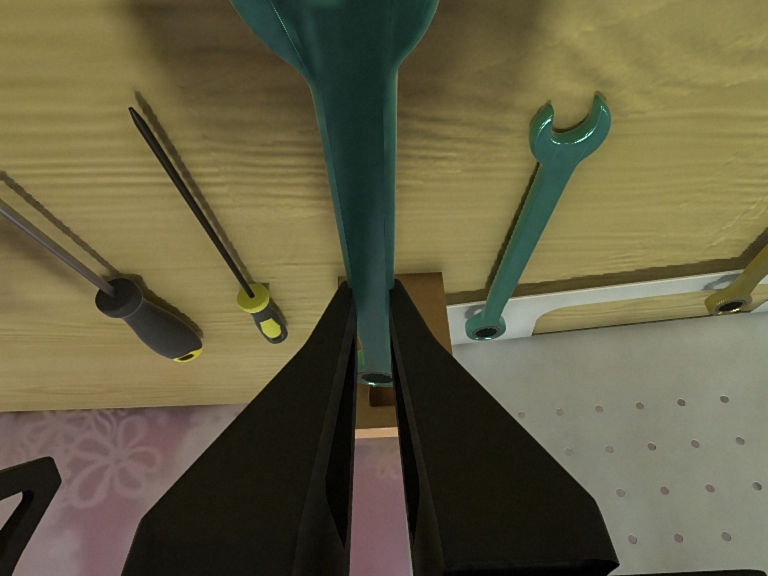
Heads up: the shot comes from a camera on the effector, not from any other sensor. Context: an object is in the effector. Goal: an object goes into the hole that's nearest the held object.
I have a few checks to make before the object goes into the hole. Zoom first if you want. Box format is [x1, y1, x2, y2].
[290, 250, 470, 430]
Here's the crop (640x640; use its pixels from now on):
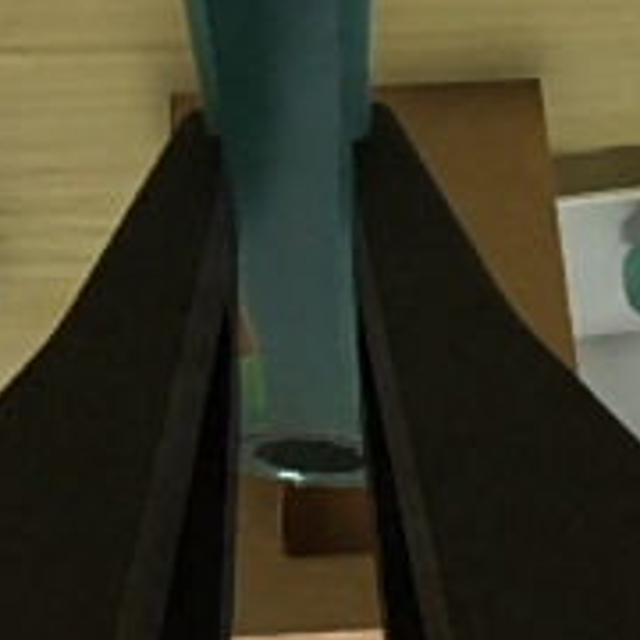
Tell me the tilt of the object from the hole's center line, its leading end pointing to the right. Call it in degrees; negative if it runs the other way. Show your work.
Leading end at (316, 454)
50 mm back along its center line: (304, 305)
If it were straight, that would be at (306, 308)
The difference has a component of 2.4 px to the left
At about 10.38 px/mm, that's 2.4 / 10.38 = 0.2 mm
Its tail end leans asin(0.2 / 50) = 0° that way
So: 0
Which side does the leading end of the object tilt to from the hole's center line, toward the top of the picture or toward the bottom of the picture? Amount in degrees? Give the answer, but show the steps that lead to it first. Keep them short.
Leading end at (316, 454)
50 mm back along its center line: (304, 305)
If it were straight, that would be at (306, 308)
The difference has a component of 2.6 px toward the top of the picture
At about 9.72 px/mm, that's 2.6 / 9.72 = 0.3 mm
Its tail end leans asin(0.3 / 50) = 0° that way
So: 0°
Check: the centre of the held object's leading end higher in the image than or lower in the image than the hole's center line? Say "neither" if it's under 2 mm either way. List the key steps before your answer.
Leading end at (316, 454), hole at (392, 502)
Gap along the axis ≈ 10.1 mm
Pushed straight in, it lands at (317, 475)
Its miss has a component of 27.3 px toward the top of the picture
Scale that way ≈ 7.54 px/mm
Offset = 27.3 / 7.54 = 3.6 mm
So: Higher
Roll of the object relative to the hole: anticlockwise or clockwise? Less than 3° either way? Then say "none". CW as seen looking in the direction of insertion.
Clockwise
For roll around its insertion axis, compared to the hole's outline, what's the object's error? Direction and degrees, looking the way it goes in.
Clockwise 8°
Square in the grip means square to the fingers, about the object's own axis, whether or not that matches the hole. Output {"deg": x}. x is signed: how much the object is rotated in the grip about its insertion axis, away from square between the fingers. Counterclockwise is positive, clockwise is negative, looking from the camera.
{"deg": -8}
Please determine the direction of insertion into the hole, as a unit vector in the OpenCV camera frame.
[0.01, 0.47, 0.88]
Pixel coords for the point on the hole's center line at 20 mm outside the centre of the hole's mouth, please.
(396, 460)
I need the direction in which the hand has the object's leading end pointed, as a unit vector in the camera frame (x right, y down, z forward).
[0.01, 0.48, 0.88]
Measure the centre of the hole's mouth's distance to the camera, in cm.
19.7 cm
